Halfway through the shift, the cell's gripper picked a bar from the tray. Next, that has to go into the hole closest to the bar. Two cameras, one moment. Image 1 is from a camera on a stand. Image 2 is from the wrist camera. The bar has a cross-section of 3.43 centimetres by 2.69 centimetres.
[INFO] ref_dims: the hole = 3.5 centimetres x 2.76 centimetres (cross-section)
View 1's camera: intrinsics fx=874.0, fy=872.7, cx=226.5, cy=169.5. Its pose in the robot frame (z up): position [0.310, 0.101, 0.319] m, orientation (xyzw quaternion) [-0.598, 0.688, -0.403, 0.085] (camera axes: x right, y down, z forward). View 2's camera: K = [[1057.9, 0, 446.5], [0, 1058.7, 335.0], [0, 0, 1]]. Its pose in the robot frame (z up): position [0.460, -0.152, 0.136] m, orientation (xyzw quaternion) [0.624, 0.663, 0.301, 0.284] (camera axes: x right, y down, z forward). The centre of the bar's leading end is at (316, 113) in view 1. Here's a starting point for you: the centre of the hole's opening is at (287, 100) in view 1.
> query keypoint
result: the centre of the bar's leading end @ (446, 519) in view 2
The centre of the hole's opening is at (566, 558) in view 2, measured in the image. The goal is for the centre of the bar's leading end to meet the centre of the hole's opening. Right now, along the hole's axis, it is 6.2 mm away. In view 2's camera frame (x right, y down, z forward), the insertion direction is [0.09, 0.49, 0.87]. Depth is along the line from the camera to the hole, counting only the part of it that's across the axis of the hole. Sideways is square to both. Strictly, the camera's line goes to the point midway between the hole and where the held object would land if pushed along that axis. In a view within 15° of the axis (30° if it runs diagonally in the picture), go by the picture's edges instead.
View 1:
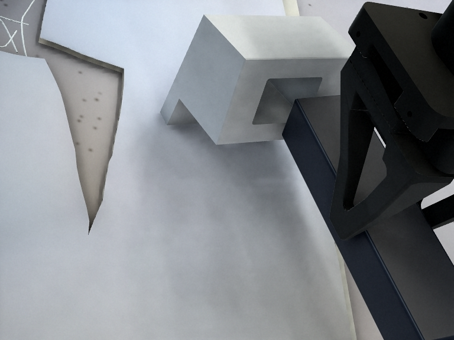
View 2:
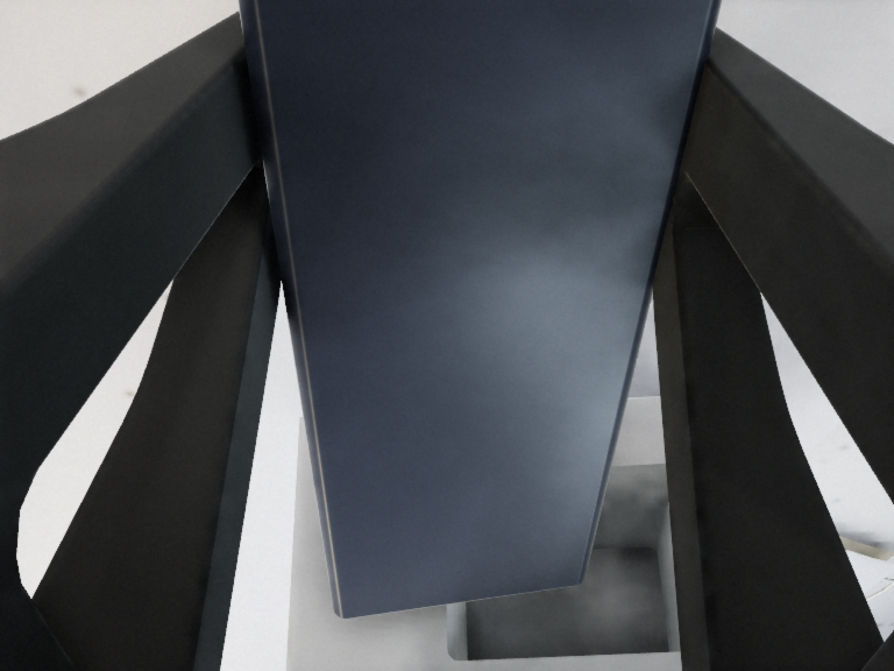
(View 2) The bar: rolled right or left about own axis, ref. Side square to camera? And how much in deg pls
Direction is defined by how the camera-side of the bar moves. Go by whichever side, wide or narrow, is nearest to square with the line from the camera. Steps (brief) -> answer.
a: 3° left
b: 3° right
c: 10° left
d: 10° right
Across its leading end, its midline runs from (326, 536) to (563, 503)
Square to the camera, that would run from (326, 516) to (566, 522)
So it's rolled about 10° right
Answer: d
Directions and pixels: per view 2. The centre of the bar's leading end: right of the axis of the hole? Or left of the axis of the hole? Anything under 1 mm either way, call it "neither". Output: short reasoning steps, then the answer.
Leading end at (446, 519), hole at (566, 558)
Gap along the axis ≈ 6.2 mm
Pushed straight in, it lands at (450, 533)
Its miss has a component of 111.4 px left
Scale that way ≈ 6.86 px/mm
Offset = 111.4 / 6.86 = 16.2 mm
Answer: Left
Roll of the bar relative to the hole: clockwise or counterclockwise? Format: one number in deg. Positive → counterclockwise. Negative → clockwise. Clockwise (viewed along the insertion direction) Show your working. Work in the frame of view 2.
Across its leading end, its midline runs from (326, 536) to (563, 503)
Matched to the hole, that would run from (326, 520) to (566, 519)
So it's rolled about 9° counterclockwise
Answer: 9
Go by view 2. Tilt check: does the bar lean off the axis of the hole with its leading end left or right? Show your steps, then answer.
Leading end at (446, 519)
50 mm back along its center line: (452, 278)
If it were straight, that would be at (400, 352)
The difference has a component of 59.3 px right
At about 9.62 px/mm, that's 59.3 / 9.62 = 6.2 mm
Its back end leans asin(6.2 / 50) = 7° that way, so its leading end points left
Answer: Left
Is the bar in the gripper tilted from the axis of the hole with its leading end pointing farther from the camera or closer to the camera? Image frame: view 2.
Closer
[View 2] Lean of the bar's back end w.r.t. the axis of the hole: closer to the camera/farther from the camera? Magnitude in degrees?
10° farther
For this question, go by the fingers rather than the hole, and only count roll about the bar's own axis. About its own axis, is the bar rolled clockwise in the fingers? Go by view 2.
No
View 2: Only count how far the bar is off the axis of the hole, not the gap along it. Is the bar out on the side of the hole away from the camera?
Yes
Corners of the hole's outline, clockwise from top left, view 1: (267, 78), (323, 77), (305, 121), (251, 124)
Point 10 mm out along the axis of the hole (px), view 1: (297, 111)
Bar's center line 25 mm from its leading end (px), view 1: (335, 148)
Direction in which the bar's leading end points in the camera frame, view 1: [-0.32, -0.74, 0.59]
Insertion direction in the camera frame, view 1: [-0.47, -0.60, 0.64]
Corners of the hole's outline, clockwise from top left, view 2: (443, 475), (677, 462), (702, 650), (447, 661)
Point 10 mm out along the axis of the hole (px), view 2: (566, 535)
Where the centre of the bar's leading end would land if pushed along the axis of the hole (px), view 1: (310, 107)
